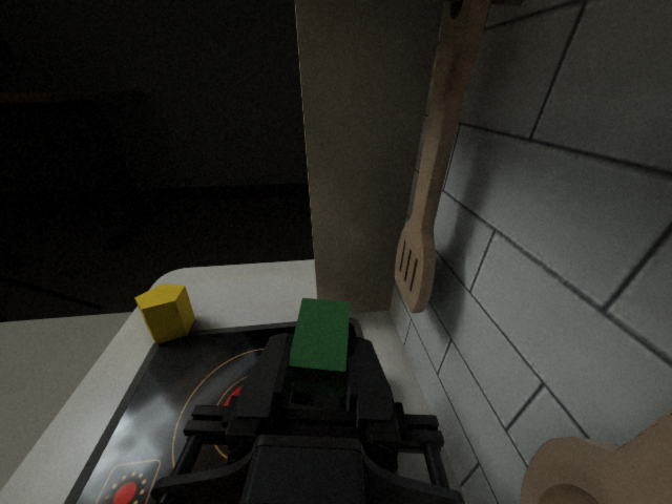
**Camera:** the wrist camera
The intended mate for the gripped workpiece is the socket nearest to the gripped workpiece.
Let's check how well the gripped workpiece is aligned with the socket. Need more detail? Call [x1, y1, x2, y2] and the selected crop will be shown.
[180, 230, 400, 450]
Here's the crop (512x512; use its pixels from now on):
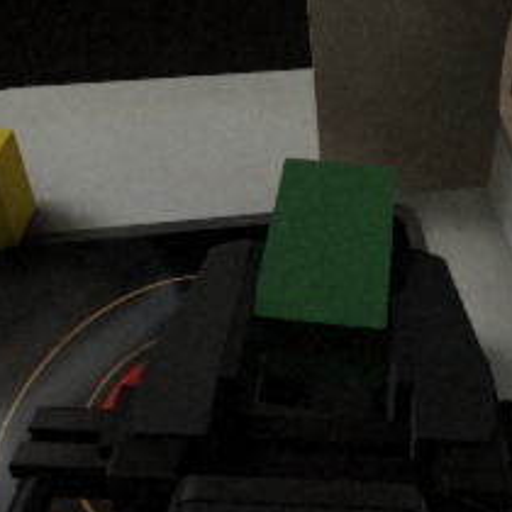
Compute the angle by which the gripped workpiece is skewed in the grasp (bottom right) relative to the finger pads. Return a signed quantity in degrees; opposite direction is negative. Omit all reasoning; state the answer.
1
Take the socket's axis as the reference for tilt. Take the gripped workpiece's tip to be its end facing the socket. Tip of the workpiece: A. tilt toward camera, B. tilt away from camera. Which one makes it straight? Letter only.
A
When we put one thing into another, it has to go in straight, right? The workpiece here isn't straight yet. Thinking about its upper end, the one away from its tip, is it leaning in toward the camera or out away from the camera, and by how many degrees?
In toward the camera, 13 degrees.
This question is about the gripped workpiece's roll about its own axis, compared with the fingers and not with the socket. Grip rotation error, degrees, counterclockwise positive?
-4°
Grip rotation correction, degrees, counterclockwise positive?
+4°
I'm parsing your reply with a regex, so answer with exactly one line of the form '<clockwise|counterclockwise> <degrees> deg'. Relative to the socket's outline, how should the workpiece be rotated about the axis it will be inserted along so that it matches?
clockwise 3 deg
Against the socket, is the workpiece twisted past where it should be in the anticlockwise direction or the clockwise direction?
anticlockwise
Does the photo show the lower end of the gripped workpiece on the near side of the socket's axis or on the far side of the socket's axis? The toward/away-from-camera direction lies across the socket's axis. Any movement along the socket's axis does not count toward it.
near side
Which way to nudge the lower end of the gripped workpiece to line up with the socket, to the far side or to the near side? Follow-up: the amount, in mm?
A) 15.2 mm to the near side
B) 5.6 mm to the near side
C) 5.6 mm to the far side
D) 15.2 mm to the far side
C
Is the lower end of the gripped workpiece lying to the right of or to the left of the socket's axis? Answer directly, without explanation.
right
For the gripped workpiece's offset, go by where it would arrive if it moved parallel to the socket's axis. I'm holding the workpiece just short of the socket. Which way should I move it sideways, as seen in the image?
Left.
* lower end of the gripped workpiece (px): [334, 305]
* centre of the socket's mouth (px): [327, 337]
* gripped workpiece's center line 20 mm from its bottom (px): [332, 271]
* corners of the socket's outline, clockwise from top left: [293, 271], [387, 283], [370, 418], [256, 401]
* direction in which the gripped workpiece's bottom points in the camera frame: [-0.01, 0.70, 0.71]
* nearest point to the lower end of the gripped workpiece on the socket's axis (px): [325, 287]
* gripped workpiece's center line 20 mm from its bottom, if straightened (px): [332, 255]
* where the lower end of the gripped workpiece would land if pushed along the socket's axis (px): [336, 355]
